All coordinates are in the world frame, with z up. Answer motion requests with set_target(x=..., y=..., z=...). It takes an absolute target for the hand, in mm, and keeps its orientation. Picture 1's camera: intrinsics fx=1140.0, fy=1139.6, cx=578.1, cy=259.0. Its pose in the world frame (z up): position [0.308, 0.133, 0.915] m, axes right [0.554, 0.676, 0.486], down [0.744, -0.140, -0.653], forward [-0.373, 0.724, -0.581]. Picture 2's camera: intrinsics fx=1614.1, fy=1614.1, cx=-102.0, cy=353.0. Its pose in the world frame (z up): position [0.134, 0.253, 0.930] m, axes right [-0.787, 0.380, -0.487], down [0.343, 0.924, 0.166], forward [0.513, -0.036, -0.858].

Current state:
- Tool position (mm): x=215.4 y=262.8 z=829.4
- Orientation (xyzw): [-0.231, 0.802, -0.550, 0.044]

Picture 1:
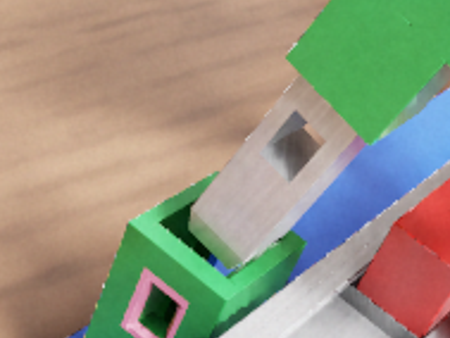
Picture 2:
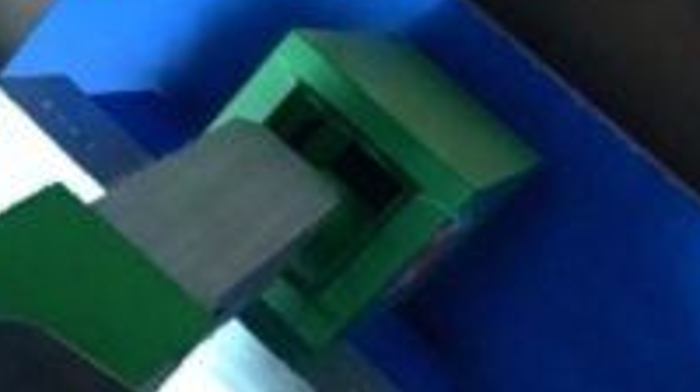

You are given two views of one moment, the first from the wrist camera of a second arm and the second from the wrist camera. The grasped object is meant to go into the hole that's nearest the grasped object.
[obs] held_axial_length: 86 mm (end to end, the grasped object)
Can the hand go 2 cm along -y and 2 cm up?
set_target(x=215.4, y=242.8, z=849.4)
